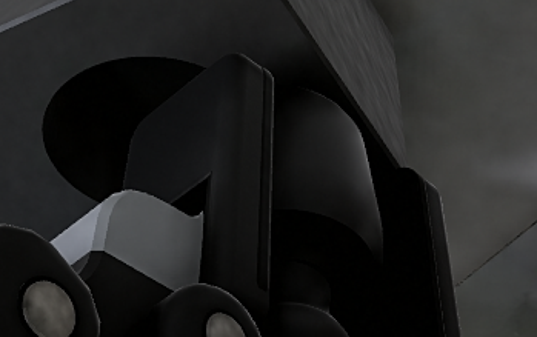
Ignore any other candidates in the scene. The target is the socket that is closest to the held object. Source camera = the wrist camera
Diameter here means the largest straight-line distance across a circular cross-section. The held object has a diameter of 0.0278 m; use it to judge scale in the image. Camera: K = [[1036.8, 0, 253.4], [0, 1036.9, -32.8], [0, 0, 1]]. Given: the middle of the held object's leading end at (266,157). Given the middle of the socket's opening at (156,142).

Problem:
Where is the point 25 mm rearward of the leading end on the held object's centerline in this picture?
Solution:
(278,299)
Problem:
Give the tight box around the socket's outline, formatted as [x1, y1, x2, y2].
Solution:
[42, 56, 270, 216]
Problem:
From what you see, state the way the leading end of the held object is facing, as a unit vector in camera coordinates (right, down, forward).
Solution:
[-0.05, -0.53, 0.85]
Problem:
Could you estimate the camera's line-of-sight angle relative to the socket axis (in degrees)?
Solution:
47°
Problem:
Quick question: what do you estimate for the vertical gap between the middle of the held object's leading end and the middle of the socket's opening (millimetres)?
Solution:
2.8 mm
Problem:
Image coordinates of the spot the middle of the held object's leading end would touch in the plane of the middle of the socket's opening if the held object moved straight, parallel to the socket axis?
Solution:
(266,142)
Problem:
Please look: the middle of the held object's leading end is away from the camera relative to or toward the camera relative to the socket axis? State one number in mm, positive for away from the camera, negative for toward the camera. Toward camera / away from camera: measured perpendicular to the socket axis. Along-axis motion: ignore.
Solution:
-1.7
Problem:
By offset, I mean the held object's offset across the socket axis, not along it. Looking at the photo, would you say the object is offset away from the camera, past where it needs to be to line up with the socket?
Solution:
No
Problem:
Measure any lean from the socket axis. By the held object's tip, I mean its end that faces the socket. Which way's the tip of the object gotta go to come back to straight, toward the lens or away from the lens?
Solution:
Toward
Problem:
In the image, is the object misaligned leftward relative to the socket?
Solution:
No
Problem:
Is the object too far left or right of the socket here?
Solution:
right
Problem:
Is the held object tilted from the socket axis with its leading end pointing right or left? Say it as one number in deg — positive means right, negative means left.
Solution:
-4
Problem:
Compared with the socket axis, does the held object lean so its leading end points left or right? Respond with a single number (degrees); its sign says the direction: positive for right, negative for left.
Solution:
-4
